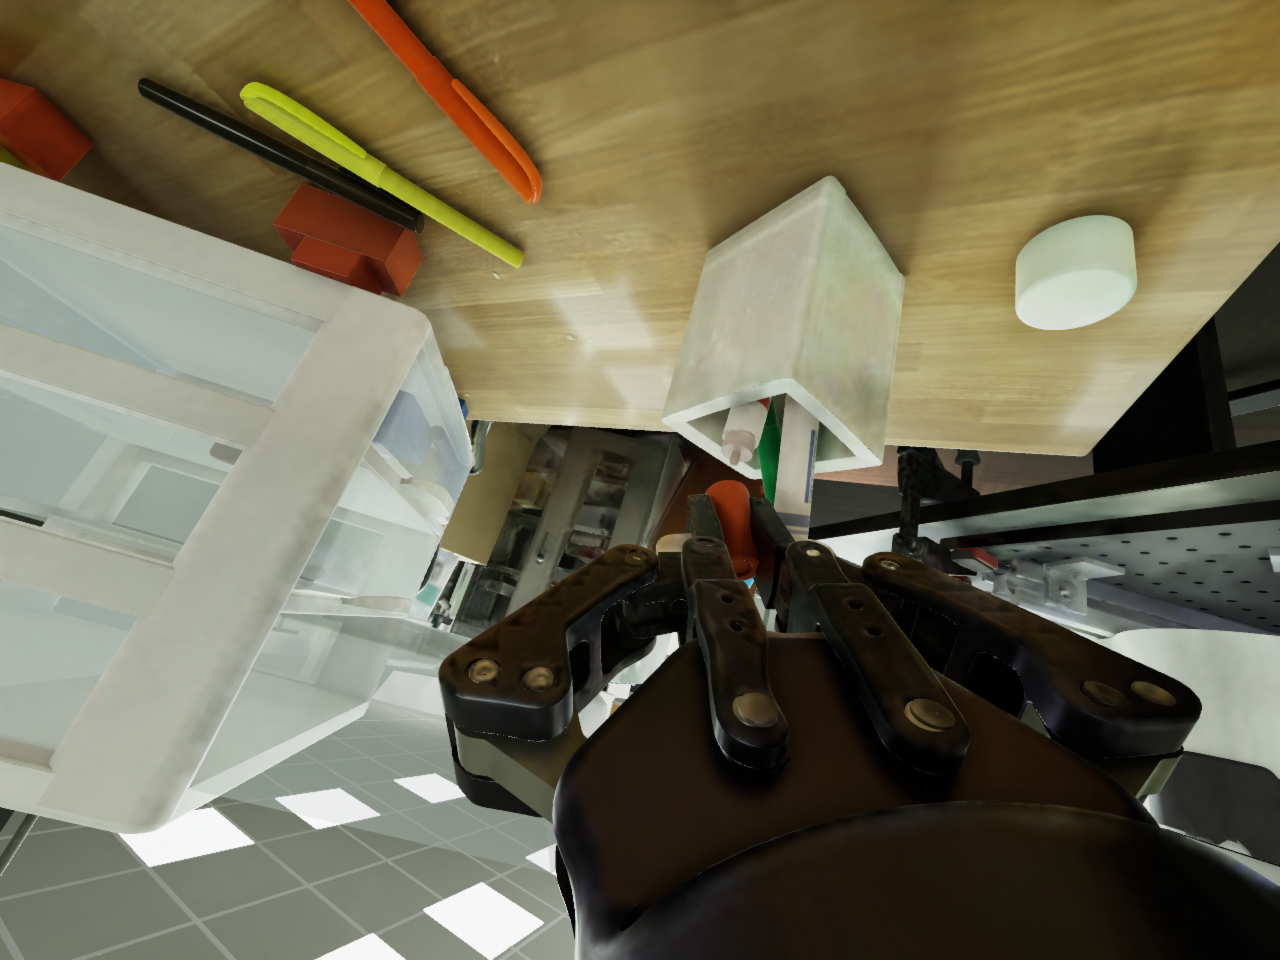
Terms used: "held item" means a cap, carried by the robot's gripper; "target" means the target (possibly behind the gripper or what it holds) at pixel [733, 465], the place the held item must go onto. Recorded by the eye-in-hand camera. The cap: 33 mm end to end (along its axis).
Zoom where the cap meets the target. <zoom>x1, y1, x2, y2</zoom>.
<zoom>640, 410, 800, 570</zoom>
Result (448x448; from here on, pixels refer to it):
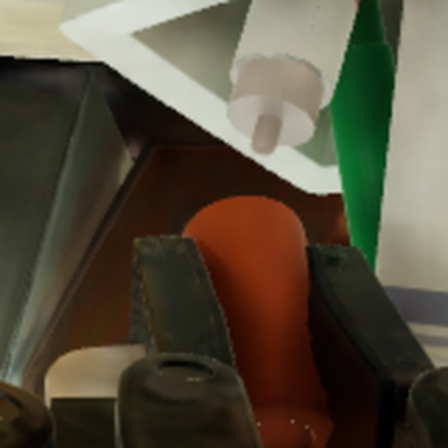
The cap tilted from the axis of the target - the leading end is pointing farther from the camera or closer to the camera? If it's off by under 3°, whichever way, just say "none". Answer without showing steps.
farther
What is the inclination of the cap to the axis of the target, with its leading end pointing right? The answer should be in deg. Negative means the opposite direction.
-15
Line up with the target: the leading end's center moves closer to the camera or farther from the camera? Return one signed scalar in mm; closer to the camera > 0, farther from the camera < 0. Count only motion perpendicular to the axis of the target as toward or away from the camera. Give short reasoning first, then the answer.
Leading end at (241, 238), target at (261, 155)
Gap along the axis ≈ 12.3 mm
Pushed straight on, it lands at (261, 154)
Its miss has a component of 0.7 px closer to the camera
Scale that way ≈ 2.97 px/mm
Offset = 0.7 / 2.97 = 0.2 mm
Answer: -0.2
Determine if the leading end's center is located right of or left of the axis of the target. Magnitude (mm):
0.0 mm
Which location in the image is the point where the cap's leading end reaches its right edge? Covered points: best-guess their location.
(302, 241)
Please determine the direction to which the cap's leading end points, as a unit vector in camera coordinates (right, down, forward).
[0.02, -0.68, 0.73]
